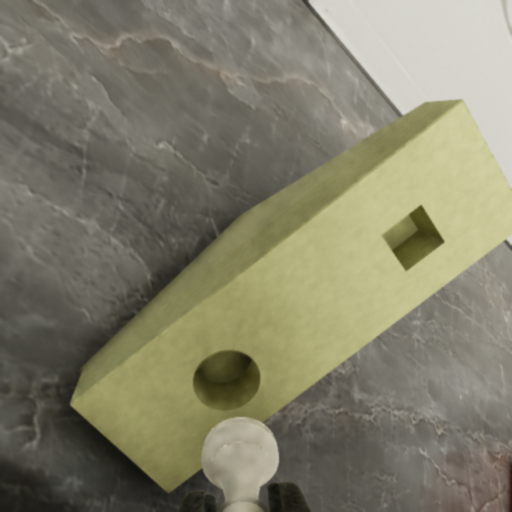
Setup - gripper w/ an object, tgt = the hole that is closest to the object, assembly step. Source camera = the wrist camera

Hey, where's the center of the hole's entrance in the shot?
(227, 380)

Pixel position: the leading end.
(239, 446)

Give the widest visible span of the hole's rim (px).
68

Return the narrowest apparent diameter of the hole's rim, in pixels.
59

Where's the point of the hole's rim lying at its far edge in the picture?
(232, 409)

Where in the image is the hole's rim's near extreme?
(221, 350)

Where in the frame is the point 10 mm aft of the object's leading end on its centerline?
(240, 476)

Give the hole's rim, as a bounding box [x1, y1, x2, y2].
[192, 350, 260, 410]

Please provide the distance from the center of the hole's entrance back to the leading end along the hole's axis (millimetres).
34.0

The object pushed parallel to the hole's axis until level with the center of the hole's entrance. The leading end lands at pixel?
(226, 375)

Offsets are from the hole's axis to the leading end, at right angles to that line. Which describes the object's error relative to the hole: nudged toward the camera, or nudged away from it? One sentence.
It's nudged toward the camera.

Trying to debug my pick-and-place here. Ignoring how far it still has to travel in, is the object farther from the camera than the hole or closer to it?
Closer

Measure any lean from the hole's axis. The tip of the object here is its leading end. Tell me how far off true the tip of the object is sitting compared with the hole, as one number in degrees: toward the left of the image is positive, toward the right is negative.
-5°

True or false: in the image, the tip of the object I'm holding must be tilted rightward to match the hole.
False
